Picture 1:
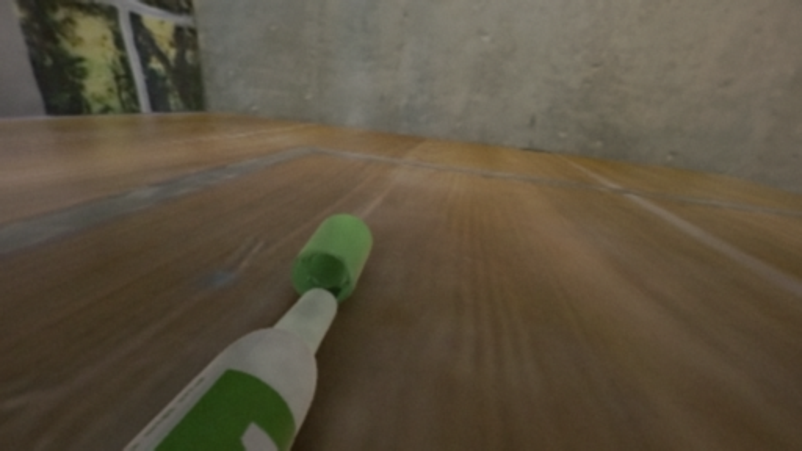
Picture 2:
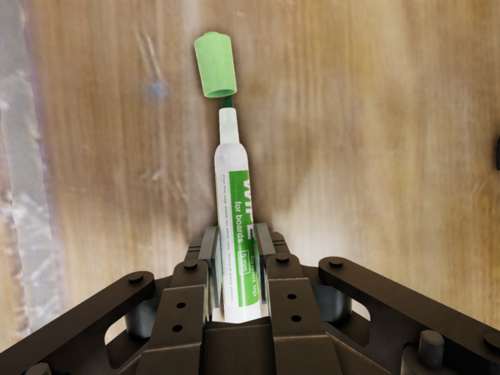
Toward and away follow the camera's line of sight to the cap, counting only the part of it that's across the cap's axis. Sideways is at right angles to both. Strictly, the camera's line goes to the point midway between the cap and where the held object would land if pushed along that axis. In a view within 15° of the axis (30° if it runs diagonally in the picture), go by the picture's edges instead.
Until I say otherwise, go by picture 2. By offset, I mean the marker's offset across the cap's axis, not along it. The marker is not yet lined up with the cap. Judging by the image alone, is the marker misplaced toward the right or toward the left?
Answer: Toward the right
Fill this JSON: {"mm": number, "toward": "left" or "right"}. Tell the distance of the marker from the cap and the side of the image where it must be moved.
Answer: {"mm": 3.3, "toward": "left"}
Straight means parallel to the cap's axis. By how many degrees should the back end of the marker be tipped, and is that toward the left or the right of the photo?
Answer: 5°, toward the right.
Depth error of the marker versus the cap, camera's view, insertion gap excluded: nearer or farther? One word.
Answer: farther
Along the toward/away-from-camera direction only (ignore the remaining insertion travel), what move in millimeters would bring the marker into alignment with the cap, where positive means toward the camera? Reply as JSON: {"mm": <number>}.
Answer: {"mm": 1.9}
